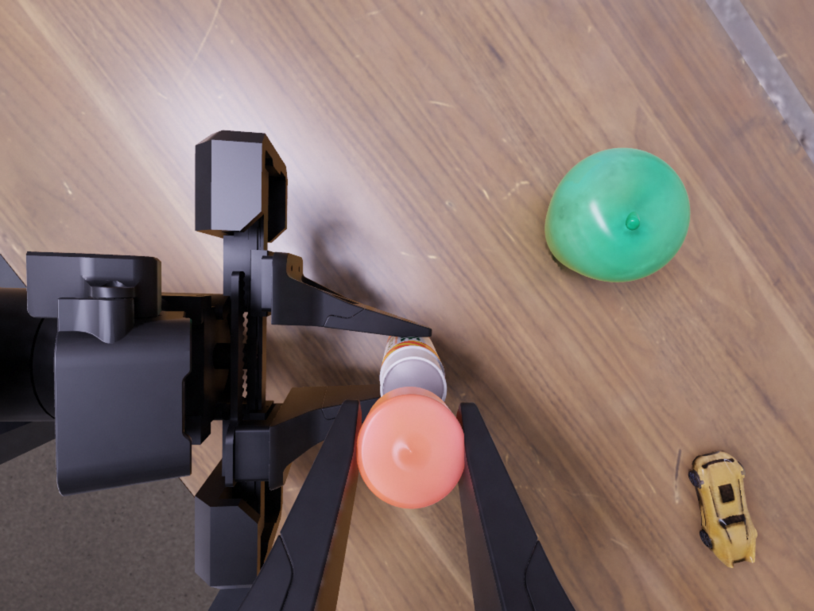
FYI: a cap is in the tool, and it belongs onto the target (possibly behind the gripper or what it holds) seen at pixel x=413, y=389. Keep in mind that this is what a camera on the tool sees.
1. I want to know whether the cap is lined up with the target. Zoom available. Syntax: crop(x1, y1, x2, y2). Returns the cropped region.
crop(290, 280, 540, 530)
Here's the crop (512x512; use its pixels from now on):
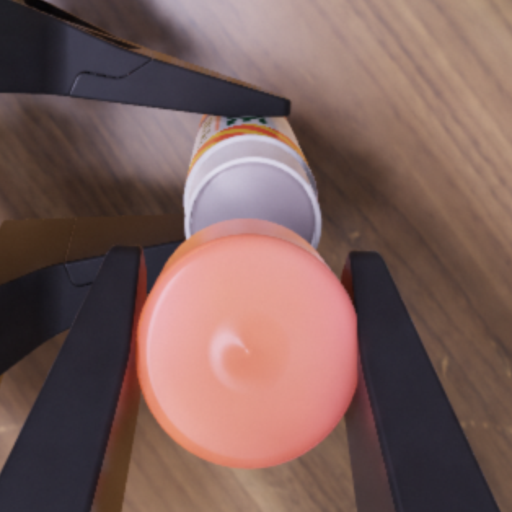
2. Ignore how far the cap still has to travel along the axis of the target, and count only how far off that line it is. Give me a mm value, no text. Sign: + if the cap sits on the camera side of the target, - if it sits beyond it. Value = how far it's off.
-4.9
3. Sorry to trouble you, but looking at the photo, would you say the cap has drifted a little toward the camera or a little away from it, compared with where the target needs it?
away
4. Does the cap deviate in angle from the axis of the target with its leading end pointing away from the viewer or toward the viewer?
Away
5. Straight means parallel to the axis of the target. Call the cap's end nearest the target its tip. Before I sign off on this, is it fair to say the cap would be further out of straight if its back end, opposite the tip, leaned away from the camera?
No
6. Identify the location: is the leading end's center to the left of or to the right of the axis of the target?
Left
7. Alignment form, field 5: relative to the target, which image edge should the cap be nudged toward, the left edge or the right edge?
Right edge
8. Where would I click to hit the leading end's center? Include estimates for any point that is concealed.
[245, 313]
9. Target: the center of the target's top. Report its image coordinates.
[253, 225]
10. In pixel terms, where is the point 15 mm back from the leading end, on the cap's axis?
[247, 334]
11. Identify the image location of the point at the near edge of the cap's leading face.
[237, 218]
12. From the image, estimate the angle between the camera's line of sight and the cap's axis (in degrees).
10°
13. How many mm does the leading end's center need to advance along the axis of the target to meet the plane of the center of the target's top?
29.1 mm
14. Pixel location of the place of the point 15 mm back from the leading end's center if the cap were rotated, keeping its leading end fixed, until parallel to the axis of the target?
[248, 357]
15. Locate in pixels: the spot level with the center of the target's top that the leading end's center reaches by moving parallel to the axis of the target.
[241, 252]
